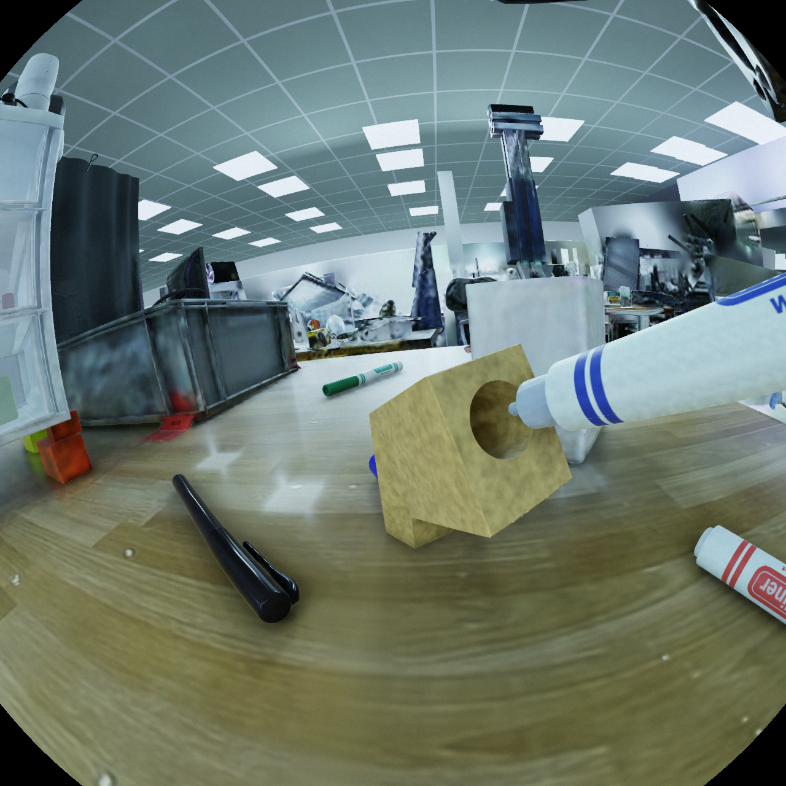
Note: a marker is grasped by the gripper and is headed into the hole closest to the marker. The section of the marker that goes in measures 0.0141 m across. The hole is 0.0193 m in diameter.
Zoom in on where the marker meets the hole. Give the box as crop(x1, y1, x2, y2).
crop(430, 260, 780, 610)
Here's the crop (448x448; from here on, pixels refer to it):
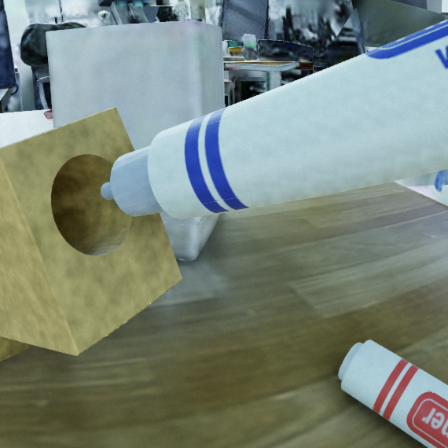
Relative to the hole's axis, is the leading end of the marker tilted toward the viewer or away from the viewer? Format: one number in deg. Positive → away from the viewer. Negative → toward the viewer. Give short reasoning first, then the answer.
If it were straight, the marker would be seen about 40° from end-on
It's seen about 43° from end-on
Its rear end leans 43 - 40 = 3° away from the viewer, so its leading end points toward the viewer
Answer: -3
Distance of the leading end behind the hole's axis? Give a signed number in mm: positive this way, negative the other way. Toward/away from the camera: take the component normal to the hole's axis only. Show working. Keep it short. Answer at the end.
Leading end at [103, 192], hole at [94, 204]
Gap along the axis ≈ 2.1 mm
Pushed straight in, it lands at [96, 194]
Its miss has a component of 4.4 px away from the viewer
Scale that way ≈ 4.13 px/mm
Offset = 4.4 / 4.13 = 1.1 mm
Answer: 1.1
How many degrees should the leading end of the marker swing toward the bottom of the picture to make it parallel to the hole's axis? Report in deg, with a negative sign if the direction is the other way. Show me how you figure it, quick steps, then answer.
Leading end at [103, 192]
50 mm back along its center line: [373, 117]
If it were straight, that would be at [364, 102]
The difference has a component of 17.7 px toward the bottom of the picture
At about 9.21 px/mm, that's 17.7 / 9.21 = 1.9 mm
Its rear end leans asin(1.9 / 50) = 2° that way, so its leading end points toward the top of the picture
Answer: 2
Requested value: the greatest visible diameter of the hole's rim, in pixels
103 px
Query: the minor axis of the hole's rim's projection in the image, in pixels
80 px
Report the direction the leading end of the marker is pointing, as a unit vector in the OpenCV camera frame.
[-0.38, 0.20, 0.91]
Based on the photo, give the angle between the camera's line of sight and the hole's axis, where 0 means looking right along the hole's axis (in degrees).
38 degrees
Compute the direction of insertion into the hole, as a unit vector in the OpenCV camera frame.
[-0.32, 0.22, 0.92]
